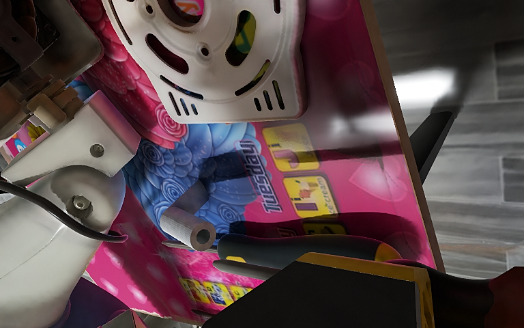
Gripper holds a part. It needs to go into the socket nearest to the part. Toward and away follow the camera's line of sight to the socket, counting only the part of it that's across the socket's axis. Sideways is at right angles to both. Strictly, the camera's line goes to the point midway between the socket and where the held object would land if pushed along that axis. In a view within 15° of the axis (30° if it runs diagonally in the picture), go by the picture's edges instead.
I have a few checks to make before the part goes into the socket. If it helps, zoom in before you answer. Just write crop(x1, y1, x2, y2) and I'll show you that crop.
crop(170, 210, 270, 310)
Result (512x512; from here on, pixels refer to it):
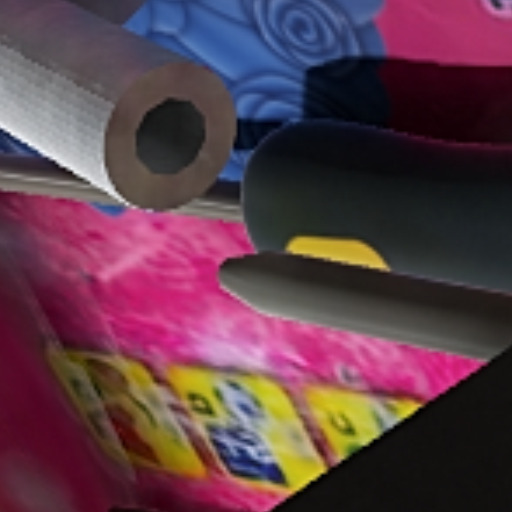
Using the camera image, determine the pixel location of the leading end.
(228, 273)
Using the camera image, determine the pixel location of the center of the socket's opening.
(171, 137)
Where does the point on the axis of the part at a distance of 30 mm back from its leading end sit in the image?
(458, 319)
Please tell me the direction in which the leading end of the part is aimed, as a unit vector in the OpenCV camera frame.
[-0.77, 0.01, 0.63]
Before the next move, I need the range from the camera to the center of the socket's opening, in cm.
22.9 cm
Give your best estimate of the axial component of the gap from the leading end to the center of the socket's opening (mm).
19 mm
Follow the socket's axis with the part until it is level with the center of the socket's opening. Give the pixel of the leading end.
(137, 218)
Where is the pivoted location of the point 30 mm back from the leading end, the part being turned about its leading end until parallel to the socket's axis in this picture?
(403, 380)
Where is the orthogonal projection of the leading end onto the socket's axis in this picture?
(263, 186)
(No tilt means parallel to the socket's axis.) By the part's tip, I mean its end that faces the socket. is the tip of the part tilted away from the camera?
no
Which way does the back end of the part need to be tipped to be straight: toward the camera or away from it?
The back end needs to be tipped toward the camera.
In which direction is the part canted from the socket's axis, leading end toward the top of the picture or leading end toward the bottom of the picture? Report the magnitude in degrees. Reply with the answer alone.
Down, 13°
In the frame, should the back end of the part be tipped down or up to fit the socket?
down
